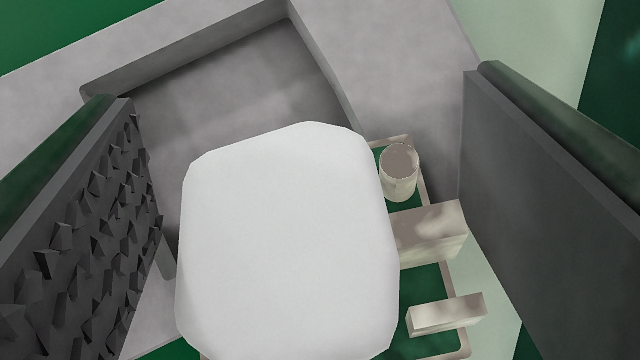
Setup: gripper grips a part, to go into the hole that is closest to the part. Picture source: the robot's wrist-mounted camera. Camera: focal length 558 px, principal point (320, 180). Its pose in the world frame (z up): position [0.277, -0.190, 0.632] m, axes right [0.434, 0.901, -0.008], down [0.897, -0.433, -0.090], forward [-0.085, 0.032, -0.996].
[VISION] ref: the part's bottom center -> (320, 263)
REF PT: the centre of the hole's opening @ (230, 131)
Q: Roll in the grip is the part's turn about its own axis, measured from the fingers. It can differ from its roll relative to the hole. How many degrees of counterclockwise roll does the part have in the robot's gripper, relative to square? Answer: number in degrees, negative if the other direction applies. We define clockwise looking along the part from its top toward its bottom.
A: 6
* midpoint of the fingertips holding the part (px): (305, 154)

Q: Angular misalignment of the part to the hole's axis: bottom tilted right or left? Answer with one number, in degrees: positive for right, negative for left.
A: 5

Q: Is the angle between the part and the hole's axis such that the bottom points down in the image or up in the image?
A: down

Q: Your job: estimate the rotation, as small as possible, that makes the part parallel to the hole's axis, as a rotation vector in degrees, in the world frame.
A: [2, 17, 0]
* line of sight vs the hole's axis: 14°
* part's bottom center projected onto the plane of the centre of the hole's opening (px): (321, 261)

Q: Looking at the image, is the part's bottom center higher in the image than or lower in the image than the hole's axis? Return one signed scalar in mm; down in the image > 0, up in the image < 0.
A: 23.6

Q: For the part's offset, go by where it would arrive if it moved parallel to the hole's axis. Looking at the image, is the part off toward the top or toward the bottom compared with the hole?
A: It's off toward the bottom of the image.

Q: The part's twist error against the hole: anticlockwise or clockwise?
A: The twist error is clockwise.

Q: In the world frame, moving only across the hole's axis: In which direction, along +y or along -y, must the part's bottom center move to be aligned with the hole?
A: -y
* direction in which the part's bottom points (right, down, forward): [0.10, 0.36, 0.93]

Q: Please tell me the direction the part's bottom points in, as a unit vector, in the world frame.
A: [0.29, -0.04, -0.96]

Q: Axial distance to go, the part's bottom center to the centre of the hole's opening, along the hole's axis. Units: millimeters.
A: Hard to tell when looking along the axis: probably 2 to 14 mm. A side view would settle it.
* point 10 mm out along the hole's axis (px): (219, 120)

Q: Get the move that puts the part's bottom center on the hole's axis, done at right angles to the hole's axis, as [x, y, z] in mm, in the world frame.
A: [-28.5, -4.8, 0.0]
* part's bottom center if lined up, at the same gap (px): (222, 123)
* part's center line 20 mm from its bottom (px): (306, 230)
